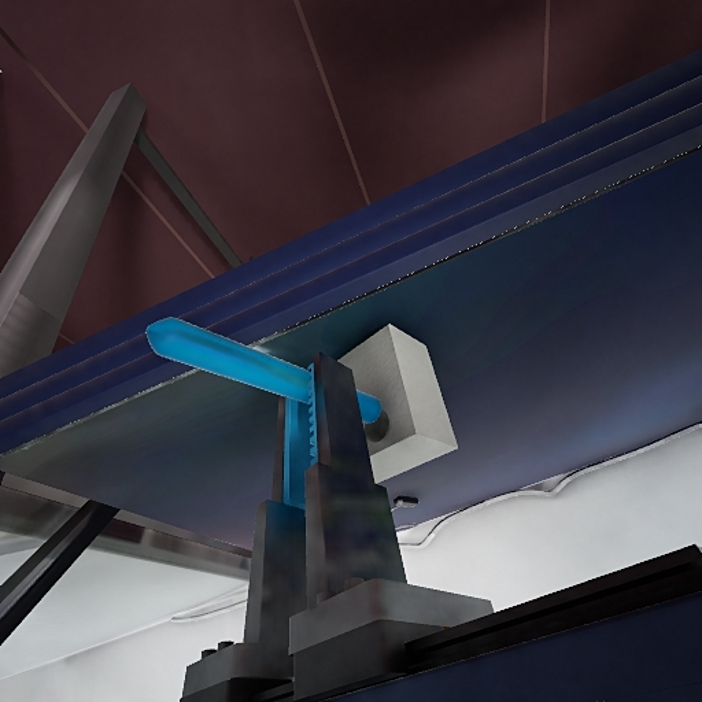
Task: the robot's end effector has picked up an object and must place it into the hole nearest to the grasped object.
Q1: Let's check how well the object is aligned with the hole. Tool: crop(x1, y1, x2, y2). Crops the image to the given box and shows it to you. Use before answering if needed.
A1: crop(280, 340, 420, 480)
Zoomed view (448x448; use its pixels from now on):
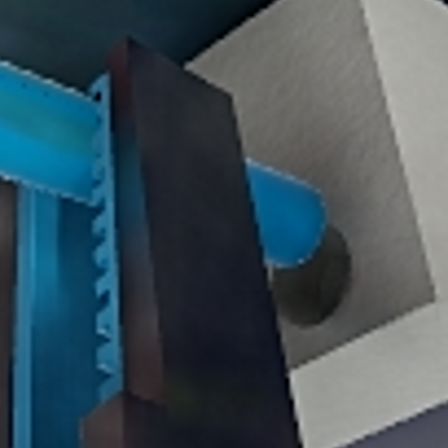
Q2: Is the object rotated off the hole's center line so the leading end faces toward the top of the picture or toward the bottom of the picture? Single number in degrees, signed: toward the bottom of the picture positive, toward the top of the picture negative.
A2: -0.2
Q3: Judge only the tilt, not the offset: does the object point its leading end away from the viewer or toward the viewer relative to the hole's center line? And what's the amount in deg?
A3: away, 0.2°
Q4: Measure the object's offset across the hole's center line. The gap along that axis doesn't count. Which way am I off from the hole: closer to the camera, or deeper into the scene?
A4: Deeper into the scene.
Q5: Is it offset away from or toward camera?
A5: Away
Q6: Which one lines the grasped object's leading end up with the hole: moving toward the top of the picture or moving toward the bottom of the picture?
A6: down
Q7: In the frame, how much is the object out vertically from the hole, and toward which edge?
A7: 5.5 mm, toward the top edge
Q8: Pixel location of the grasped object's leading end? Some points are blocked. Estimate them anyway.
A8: [293, 224]
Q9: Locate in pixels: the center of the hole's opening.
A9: [309, 274]
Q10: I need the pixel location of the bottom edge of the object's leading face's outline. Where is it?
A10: [279, 267]
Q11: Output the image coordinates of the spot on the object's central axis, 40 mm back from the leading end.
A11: [65, 142]
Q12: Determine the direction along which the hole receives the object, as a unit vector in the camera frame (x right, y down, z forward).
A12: [0.70, 0.34, 0.63]
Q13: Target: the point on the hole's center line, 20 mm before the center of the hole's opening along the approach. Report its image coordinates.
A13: [204, 238]
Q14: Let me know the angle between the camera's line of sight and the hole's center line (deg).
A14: 43.6°
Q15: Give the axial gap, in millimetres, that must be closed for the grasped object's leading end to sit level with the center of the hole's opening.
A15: 1.6 mm
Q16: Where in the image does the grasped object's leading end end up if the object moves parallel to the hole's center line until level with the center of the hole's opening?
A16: [301, 227]
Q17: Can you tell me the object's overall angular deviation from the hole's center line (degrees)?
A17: 0.2°
